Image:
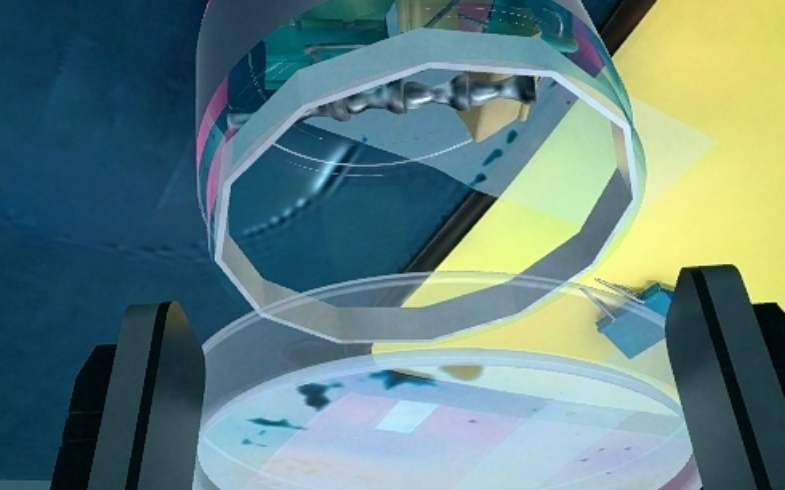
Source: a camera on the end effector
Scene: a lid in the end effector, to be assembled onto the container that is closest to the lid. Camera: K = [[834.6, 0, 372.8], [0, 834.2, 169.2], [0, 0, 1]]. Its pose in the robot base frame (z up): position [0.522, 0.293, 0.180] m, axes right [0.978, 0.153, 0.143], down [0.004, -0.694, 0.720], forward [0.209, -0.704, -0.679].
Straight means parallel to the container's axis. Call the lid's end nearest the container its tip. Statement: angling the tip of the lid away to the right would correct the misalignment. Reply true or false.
false
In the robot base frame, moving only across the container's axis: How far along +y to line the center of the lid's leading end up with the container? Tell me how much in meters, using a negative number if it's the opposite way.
0.0123
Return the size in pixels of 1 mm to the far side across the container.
2.8
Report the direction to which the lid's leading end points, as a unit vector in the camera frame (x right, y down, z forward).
[0.00, -0.76, 0.65]
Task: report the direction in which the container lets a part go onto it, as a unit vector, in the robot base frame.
[0.00, 0.00, -1.00]
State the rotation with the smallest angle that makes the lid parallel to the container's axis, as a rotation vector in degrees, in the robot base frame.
[-4, 8, 0]
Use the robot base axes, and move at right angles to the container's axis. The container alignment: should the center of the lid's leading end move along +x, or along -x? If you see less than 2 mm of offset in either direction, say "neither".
+x
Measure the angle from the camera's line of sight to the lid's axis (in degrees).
66.0°
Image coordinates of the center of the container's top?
[431, 228]
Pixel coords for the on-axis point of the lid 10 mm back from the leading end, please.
[442, 461]
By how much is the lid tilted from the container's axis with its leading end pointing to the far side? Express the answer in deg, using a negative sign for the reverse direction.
-1.5
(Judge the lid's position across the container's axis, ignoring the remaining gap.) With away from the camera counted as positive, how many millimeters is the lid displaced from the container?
10.6 mm
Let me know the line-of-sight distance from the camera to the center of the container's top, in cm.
18.6 cm
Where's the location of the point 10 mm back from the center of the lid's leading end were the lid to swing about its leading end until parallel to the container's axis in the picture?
[450, 460]
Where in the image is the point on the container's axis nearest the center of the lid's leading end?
[469, 380]
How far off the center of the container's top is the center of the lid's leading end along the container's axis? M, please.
0.0378 m
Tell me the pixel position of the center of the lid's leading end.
[439, 412]
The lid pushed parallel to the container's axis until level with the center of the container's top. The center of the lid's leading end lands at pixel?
[407, 262]
